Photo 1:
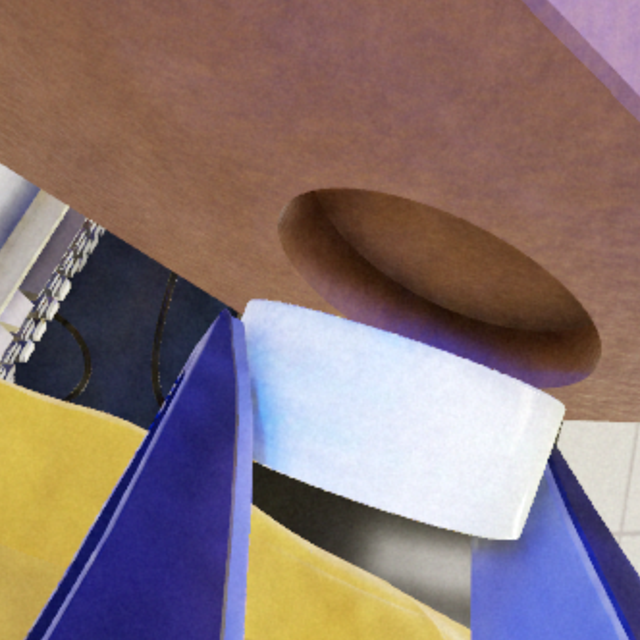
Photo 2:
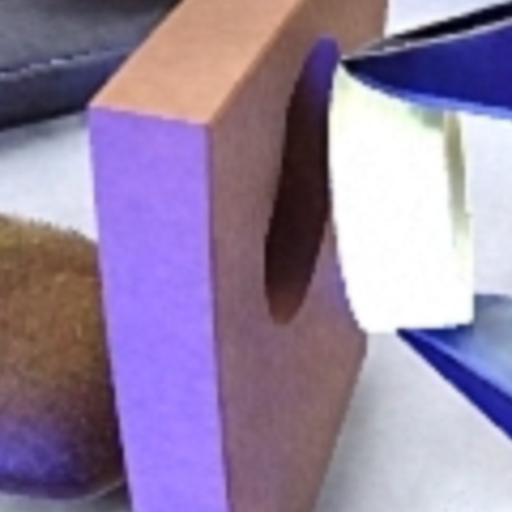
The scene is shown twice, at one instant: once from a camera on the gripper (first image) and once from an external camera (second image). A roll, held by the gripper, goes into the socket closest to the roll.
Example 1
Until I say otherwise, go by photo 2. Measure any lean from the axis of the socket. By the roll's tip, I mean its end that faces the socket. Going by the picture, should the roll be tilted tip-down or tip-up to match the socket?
tip-up
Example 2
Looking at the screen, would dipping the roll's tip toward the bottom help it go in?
No
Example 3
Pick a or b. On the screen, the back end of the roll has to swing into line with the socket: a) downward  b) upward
a
